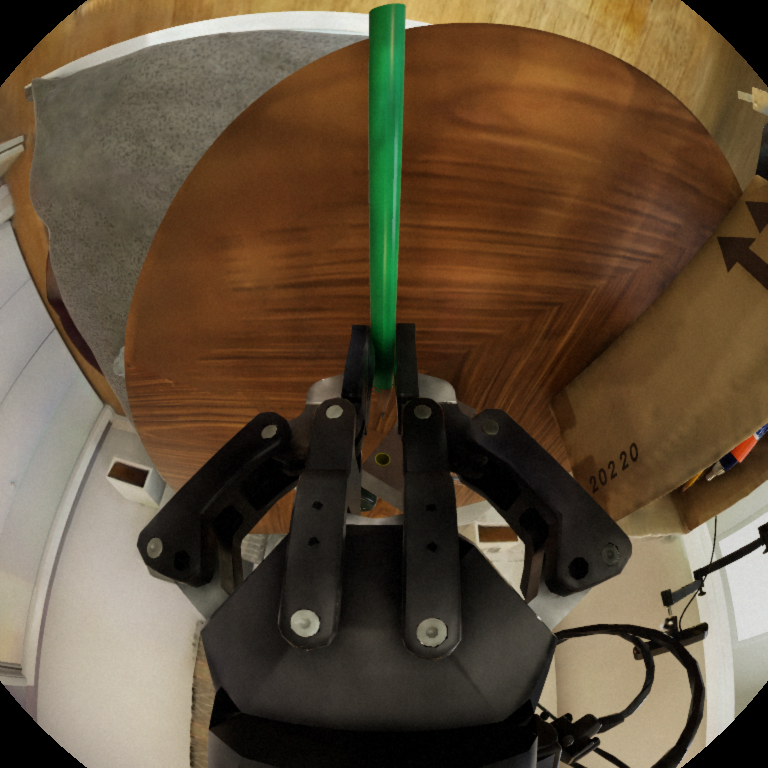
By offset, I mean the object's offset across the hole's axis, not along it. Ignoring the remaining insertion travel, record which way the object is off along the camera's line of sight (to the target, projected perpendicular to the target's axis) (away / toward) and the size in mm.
Away, 3.6 mm
